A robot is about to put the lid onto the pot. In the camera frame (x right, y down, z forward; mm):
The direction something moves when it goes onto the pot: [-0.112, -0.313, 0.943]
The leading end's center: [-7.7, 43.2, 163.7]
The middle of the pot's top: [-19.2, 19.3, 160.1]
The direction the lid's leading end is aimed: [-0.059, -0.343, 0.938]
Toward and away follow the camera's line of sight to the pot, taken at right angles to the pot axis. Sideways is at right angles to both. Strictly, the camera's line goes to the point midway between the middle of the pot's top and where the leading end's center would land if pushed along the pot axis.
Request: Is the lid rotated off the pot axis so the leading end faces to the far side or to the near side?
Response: Near side
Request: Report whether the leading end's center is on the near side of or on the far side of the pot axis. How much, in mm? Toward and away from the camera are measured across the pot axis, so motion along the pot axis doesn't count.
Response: 24.2 mm to the far side
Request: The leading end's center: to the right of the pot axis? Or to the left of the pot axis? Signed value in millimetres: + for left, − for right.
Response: -10.1
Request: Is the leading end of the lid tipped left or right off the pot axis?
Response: Right
